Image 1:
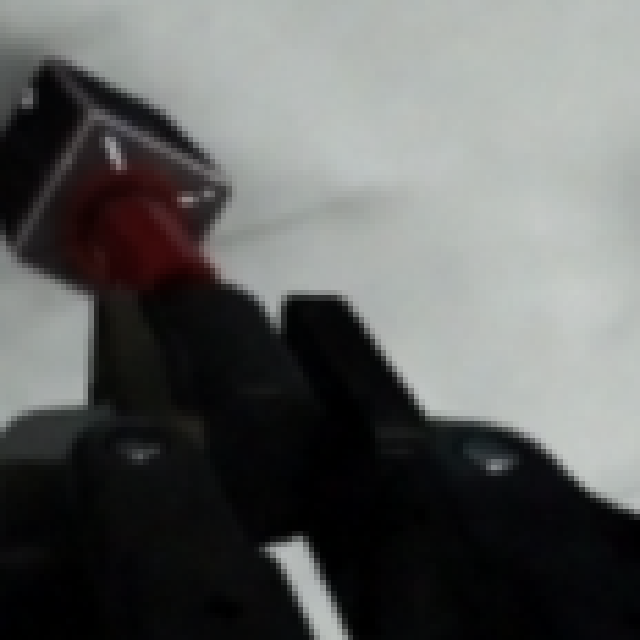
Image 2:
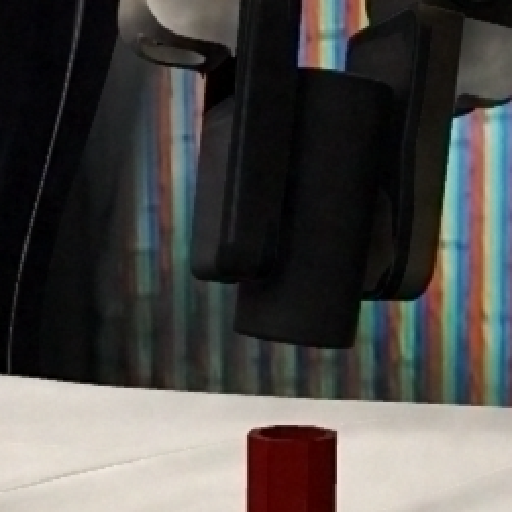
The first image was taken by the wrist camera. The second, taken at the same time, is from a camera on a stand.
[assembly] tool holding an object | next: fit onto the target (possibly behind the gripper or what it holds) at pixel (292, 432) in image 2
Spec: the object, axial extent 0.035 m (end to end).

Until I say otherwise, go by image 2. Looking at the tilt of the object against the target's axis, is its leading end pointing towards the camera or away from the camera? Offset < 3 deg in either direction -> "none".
none
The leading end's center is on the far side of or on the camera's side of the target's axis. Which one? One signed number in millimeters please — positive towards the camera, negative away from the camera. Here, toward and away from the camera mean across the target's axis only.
-0.4
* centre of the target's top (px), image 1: (179, 304)
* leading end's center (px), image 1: (206, 346)
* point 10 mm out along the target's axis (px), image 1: (201, 334)
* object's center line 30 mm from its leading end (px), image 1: (249, 450)
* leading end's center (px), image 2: (292, 339)
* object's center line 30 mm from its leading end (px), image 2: (326, 117)
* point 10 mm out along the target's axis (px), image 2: (292, 359)
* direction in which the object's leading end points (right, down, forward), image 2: [-0.15, 0.99, 0.09]
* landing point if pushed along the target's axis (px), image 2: (293, 431)
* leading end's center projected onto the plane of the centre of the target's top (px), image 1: (178, 306)
